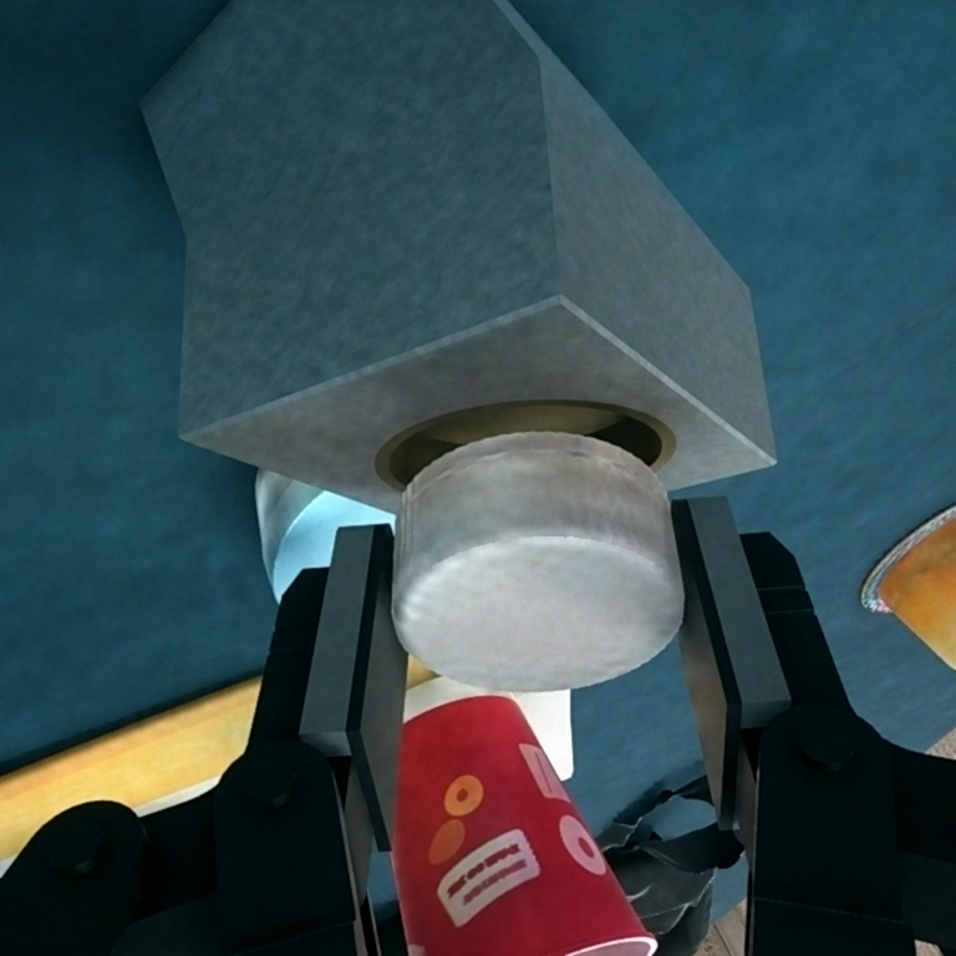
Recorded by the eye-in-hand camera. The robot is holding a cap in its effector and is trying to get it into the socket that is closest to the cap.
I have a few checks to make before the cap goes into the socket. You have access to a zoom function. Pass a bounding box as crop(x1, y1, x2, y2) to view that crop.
crop(240, 200, 830, 790)
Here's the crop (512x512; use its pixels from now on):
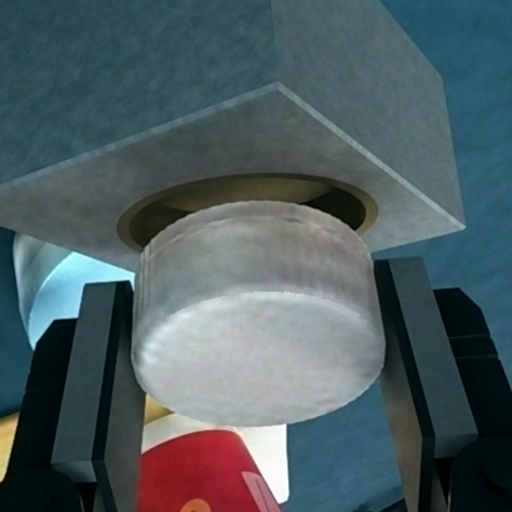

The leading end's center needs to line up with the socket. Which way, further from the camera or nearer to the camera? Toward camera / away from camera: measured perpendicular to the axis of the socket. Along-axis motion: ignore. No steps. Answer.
further

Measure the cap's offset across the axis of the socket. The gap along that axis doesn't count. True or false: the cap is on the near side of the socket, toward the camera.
True

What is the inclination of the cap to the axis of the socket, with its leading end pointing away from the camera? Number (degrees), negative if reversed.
21

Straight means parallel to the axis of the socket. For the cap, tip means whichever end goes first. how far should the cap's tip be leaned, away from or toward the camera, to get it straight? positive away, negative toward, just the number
-21°

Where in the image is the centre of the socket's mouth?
[247, 226]

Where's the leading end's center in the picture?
[253, 279]

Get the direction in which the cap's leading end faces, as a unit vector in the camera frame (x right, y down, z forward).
[-0.02, -0.77, 0.64]

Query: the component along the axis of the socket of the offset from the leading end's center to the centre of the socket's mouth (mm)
10.2

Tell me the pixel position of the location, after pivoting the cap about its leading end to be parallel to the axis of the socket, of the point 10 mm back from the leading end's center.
[257, 339]

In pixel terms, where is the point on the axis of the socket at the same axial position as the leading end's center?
[251, 283]

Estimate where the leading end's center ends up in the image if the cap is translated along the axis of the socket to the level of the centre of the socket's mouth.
[248, 221]
